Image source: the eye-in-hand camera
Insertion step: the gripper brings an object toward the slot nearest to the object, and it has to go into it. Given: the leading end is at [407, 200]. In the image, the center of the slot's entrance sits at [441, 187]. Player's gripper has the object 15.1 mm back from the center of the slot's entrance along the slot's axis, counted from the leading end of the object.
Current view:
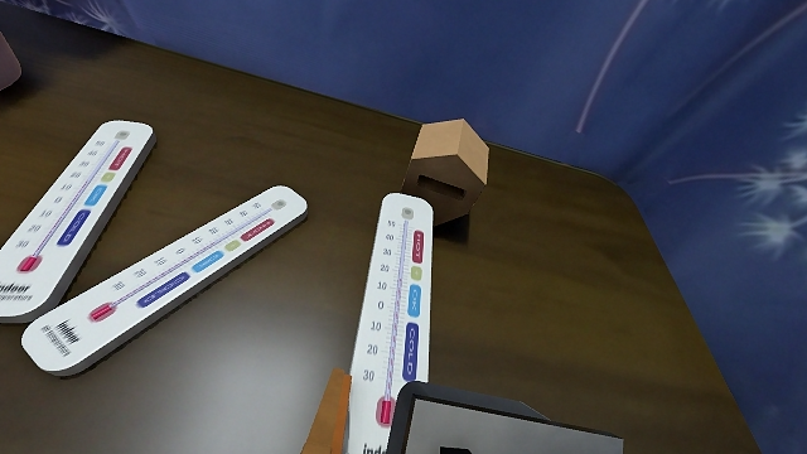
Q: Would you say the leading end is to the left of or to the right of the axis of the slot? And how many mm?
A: left, 18 mm
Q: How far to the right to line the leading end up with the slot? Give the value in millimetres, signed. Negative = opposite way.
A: 18
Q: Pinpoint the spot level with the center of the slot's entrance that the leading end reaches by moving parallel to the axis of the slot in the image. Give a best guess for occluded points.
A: [412, 184]
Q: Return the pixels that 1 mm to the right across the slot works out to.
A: 1.6
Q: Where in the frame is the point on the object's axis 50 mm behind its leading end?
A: [400, 265]
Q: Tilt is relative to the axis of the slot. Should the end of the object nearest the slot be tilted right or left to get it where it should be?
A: right
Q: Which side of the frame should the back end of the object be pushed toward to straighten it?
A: Left
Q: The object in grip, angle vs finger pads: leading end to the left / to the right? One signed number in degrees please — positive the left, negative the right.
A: 1.3
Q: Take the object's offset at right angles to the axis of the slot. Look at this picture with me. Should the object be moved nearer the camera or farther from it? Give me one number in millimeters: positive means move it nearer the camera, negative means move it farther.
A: +3 mm
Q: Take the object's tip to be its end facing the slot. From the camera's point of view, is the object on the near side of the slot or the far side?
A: The far side.
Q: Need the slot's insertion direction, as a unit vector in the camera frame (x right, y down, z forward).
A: [0.21, -0.72, 0.66]
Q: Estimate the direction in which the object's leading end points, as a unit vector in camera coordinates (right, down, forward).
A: [0.08, -0.73, 0.68]
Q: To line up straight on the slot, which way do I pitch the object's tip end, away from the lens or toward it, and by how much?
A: Toward the lens, 1.7°
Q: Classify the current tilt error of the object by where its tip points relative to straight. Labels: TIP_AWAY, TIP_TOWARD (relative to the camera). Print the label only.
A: TIP_AWAY
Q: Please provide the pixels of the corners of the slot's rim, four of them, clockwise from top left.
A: [419, 174], [467, 190], [461, 201], [415, 185]
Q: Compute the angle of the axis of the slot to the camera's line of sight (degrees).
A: 40.5°
